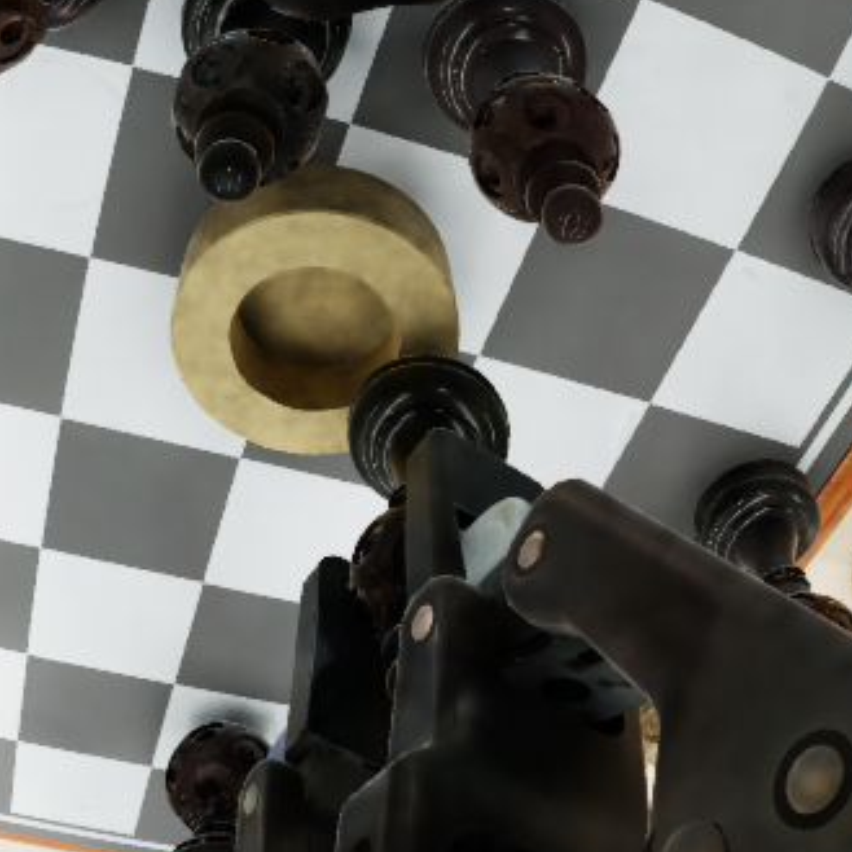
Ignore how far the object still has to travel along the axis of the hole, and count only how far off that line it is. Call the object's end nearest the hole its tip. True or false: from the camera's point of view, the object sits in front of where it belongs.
False
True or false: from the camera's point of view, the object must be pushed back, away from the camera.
False
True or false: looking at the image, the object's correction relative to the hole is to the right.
False
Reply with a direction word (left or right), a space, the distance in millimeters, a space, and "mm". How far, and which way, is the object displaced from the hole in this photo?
right 19.5 mm
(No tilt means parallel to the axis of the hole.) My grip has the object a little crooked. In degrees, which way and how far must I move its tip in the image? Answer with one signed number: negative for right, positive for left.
5°
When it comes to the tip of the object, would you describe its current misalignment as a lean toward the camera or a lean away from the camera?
Away
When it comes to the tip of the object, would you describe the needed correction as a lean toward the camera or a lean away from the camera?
Toward
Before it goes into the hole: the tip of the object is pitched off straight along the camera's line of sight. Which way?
Away from the lens
